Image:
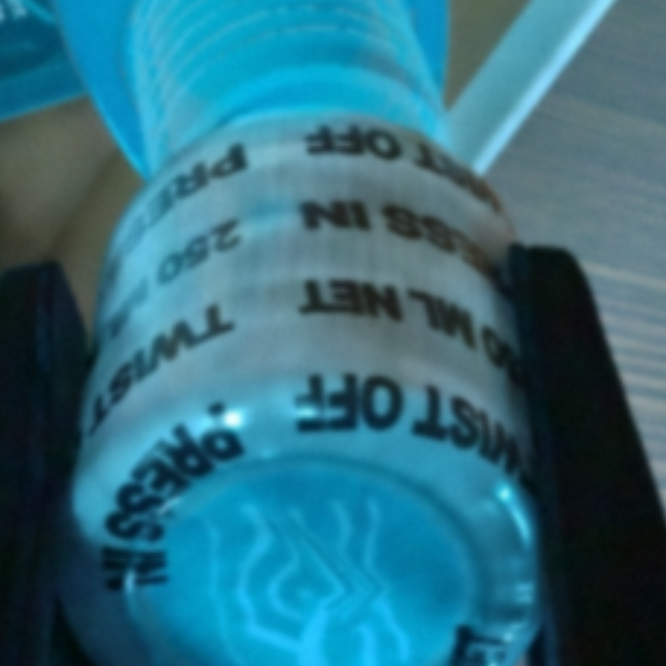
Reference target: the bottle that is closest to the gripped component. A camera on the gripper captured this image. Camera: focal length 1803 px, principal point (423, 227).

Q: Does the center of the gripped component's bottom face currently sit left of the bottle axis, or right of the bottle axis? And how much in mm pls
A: Left, 1.2 mm
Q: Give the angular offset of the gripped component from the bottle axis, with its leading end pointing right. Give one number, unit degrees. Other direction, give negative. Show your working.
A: Leading end at (316, 270)
30 mm back along its center line: (306, 524)
If it were straight, that would be at (388, 545)
The difference has a component of 72.8 px left
At about 15.38 px/mm, that's 72.8 / 15.38 = 4.7 mm
Its back end leans asin(4.7 / 30) = 9° that way, so its leading end points right
Final answer: 9
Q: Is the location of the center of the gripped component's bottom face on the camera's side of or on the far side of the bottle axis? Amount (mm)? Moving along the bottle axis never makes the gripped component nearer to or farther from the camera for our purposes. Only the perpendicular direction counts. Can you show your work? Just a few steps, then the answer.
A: Leading end at (316, 270), bottle at (311, 193)
Gap along the axis ≈ 4.0 mm
Pushed straight on, it lands at (308, 240)
Its miss has a component of 45.1 px away from the camera
Scale that way ≈ 10.04 px/mm
Offset = 45.1 / 10.04 = 4.5 mm
Final answer: Far side, 4.5 mm
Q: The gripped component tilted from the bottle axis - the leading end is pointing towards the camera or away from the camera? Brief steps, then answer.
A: Leading end at (316, 270)
30 mm back along its center line: (306, 524)
If it were straight, that would be at (388, 545)
The difference has a component of 35.0 px towards the camera
At about 10.64 px/mm, that's 35.0 / 10.64 = 3.3 mm
Its back end leans asin(3.3 / 30) = 6° that way, so its leading end points away from the camera
Final answer: Away
